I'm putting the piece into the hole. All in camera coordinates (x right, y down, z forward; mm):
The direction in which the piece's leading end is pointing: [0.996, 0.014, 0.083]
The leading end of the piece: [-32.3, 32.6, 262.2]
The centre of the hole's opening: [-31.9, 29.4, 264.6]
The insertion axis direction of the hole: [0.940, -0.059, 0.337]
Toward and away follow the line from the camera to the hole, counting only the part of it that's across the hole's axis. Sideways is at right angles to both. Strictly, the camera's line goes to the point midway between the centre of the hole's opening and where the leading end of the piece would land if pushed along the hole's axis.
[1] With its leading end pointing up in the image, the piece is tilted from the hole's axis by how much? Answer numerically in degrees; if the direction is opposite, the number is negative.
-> -6.0

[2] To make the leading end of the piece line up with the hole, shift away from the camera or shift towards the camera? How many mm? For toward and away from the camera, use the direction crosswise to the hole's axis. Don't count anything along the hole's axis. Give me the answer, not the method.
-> Away, 2 mm

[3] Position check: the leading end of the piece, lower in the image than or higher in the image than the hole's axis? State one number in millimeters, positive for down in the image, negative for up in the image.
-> 3

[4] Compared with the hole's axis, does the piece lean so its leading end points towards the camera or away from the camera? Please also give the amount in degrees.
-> Towards, 14.3 degrees
